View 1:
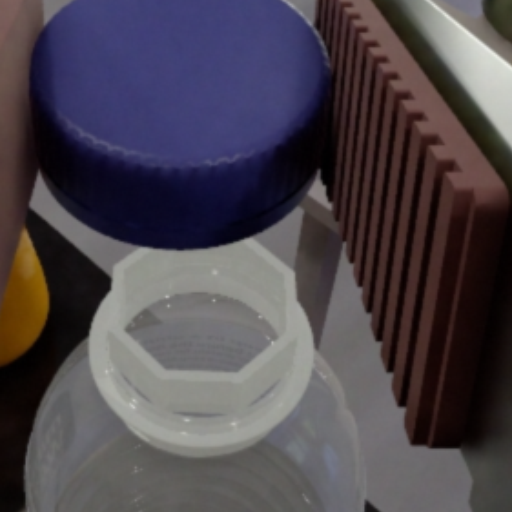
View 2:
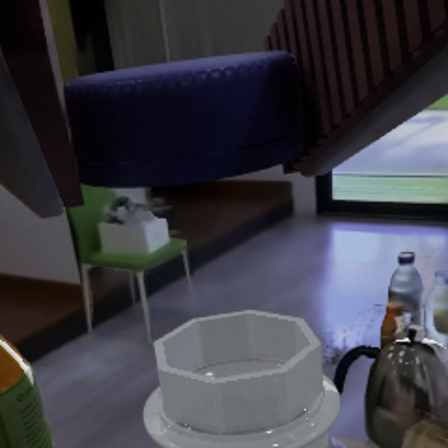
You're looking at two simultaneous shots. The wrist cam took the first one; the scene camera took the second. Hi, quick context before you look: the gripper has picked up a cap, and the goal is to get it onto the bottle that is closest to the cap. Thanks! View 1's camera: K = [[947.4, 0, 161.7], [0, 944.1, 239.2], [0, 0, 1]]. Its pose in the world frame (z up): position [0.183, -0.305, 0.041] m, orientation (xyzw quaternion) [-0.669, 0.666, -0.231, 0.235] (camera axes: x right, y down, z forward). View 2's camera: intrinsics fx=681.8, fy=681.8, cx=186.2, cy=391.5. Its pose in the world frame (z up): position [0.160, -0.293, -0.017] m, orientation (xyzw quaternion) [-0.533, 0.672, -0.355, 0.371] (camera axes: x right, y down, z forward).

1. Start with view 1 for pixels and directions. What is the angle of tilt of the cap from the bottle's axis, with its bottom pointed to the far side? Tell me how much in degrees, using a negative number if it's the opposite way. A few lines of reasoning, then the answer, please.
If it were straight, the cap would be seen about 45° from end-on
It's seen about 45° from end-on
Its rear end leans 45 - 45 = 0°
Final answer: 0
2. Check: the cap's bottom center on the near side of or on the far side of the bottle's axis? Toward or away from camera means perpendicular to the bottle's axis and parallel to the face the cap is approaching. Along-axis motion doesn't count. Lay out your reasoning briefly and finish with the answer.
View 1: bottom at (178, 139), bottle at (203, 299)
View 2: bottom at (188, 161), bottle at (234, 342)
Let g be the gap along the axis, d the offset away from view 1's camera, and s the offset to the right in view 1
s ≈ -3.6 mm
In view 1 it looks 17.5 mm out along the axis: 0.57 g + 0.82 d + 0.02 s = 17.5
In view 2 it looks 25.4 mm out along the axis: 0.91 g + 0.41 d + 0.06 s = 25.4
Solving: g = 26.9 mm, d = 2.7 mm
Final answer: Far side
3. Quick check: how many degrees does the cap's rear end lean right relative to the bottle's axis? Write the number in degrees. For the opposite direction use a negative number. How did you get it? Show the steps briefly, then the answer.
Bottom at (178, 139)
10 mm back along its center line: (179, 69)
If it were straight, that would be at (179, 70)
The difference has a component of 0.4 px right
At about 9.84 px/mm, that's 0.4 / 9.84 = 0.0 mm
Its rear end leans asin(0.0 / 10) = 0° that way
Final answer: 0
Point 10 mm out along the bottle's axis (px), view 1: (205, 253)
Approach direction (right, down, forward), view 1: [0.00, 0.62, 0.78]
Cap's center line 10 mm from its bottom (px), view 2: (179, 82)
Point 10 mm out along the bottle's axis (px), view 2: (228, 280)
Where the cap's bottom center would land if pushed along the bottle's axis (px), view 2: (208, 339)
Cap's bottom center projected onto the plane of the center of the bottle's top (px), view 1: (176, 282)
